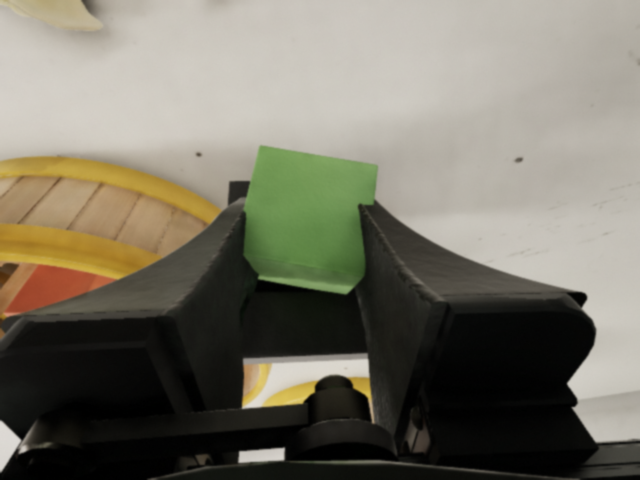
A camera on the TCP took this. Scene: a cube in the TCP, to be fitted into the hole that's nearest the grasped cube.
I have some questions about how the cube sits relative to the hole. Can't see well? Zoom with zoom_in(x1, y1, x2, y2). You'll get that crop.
zoom_in(200, 110, 460, 370)
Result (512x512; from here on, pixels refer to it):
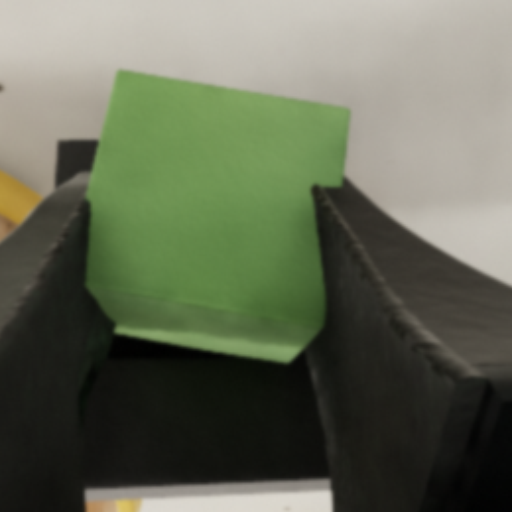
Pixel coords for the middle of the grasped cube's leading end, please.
(210, 259)
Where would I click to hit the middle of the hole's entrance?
(193, 263)
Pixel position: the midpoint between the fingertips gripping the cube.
(202, 228)
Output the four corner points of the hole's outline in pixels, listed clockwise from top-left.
(95, 179), (285, 176), (300, 355), (87, 361)
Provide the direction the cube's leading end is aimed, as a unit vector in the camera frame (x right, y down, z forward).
[-0.04, 0.30, 0.95]
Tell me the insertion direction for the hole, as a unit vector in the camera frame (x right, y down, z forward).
[-0.05, 0.39, 0.92]
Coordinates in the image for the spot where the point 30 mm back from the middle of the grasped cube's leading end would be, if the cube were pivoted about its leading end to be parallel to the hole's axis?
(212, 180)
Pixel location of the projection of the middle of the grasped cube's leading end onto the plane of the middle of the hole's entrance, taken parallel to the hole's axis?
(210, 263)
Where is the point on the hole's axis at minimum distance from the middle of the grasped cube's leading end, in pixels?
(193, 259)
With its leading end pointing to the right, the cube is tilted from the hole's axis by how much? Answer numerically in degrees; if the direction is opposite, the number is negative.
1
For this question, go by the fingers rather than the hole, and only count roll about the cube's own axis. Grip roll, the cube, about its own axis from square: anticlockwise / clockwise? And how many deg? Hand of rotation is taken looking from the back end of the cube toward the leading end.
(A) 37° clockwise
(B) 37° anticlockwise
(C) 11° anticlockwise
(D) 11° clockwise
D
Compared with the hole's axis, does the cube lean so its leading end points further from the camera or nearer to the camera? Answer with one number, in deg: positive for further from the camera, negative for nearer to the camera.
6
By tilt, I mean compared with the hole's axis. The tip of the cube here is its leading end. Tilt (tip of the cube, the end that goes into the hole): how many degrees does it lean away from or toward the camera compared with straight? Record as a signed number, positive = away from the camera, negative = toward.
6°
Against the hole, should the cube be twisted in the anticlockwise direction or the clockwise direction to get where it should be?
anticlockwise
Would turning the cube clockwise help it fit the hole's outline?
No.
